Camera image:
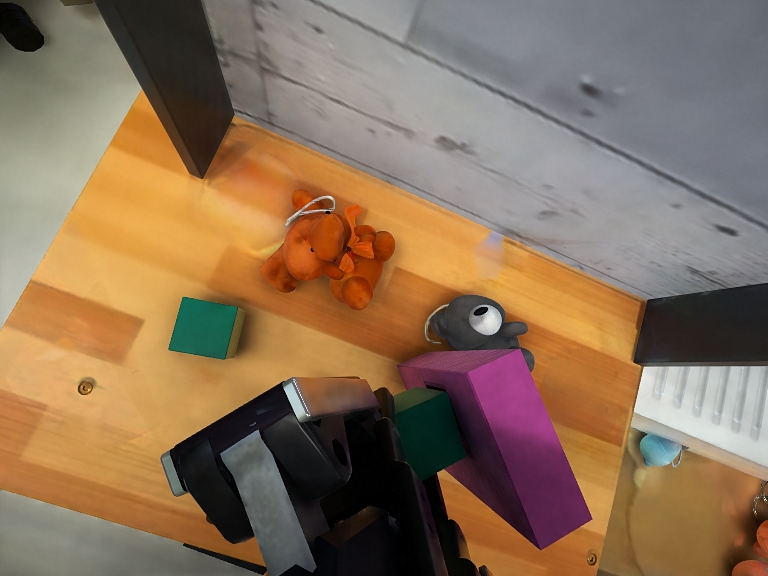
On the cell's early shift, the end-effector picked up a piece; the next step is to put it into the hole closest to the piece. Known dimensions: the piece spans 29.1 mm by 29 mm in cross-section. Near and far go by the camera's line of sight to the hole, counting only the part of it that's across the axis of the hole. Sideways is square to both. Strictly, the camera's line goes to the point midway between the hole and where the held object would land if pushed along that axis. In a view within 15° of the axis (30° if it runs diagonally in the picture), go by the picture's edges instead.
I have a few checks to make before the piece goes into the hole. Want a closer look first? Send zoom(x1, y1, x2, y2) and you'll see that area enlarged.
zoom(340, 360, 480, 500)
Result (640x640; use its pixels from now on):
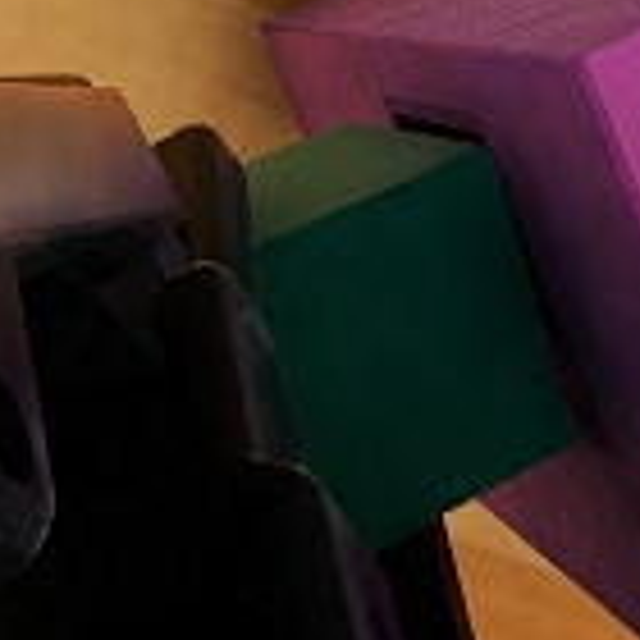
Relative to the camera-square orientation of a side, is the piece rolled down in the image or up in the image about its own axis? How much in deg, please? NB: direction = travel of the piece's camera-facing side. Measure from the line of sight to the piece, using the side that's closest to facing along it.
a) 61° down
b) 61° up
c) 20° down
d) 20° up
c
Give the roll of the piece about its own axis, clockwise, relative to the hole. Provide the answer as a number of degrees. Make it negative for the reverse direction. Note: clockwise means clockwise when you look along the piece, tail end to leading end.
5
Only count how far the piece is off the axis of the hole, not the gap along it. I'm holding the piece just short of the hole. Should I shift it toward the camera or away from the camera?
I should shift it away from the camera.
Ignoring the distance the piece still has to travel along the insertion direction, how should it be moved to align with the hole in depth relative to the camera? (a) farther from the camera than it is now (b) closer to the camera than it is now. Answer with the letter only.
a
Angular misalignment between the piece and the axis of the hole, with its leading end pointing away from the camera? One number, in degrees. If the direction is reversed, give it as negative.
12
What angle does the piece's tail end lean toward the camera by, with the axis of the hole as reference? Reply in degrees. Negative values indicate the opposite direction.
12
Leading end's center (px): (456, 269)
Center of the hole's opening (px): (487, 258)
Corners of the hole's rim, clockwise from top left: (390, 111), (480, 132), (601, 433), (493, 367)
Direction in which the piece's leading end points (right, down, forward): [0.88, -0.25, 0.41]
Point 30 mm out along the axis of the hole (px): (225, 382)
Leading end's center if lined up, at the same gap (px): (447, 277)
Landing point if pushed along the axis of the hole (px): (497, 250)
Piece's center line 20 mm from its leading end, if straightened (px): (278, 354)
